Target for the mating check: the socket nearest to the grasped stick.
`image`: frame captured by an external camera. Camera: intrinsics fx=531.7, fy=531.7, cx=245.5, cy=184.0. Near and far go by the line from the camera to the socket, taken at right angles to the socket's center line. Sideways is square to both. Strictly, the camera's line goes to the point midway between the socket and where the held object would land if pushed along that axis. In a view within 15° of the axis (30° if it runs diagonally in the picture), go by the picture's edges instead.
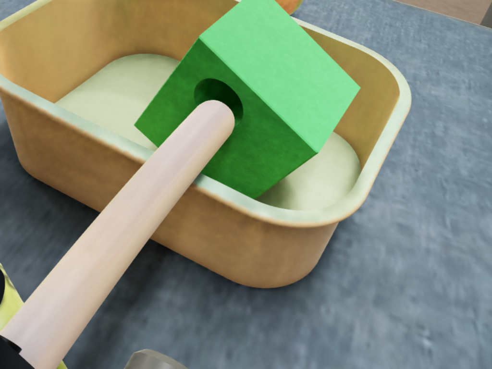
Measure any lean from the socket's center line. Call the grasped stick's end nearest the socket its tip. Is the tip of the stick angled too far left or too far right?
Too far left
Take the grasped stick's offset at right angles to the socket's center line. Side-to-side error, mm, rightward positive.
2.9 mm
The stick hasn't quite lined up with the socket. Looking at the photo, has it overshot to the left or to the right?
It has overshot to the right.
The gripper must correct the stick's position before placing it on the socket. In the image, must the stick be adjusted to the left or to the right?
To the left
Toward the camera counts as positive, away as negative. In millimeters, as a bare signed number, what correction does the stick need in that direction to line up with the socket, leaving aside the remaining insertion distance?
-2.6
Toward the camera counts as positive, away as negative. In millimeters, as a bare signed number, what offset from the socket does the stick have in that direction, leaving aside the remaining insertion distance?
2.6
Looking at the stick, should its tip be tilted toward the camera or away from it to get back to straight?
toward
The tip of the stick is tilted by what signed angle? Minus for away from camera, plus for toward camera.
-4°
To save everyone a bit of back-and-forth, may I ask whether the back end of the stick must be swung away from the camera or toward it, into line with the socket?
Away
